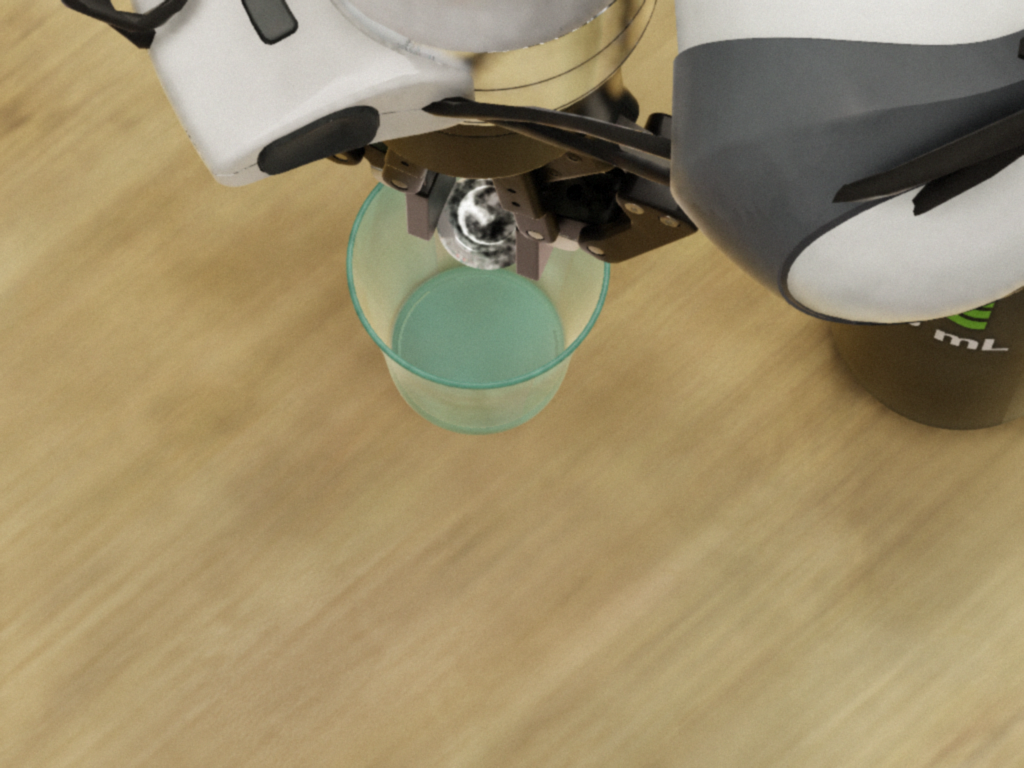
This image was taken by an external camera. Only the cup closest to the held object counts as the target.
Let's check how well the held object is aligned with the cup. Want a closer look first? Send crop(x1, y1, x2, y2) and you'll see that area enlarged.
crop(230, 0, 760, 530)
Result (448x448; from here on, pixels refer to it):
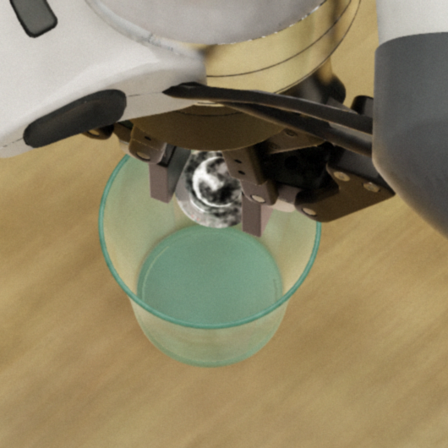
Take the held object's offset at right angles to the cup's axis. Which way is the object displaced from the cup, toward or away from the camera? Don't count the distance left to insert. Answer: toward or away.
away
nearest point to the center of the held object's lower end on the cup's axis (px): (209, 214)
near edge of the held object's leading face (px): (218, 228)
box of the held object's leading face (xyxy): [174, 144, 263, 227]
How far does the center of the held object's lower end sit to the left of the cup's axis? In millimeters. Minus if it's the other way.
-3.1
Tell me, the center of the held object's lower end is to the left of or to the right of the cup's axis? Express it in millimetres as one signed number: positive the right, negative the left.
3.1
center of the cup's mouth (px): (209, 222)
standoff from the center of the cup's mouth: 8.3 mm
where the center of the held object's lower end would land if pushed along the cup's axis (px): (218, 194)
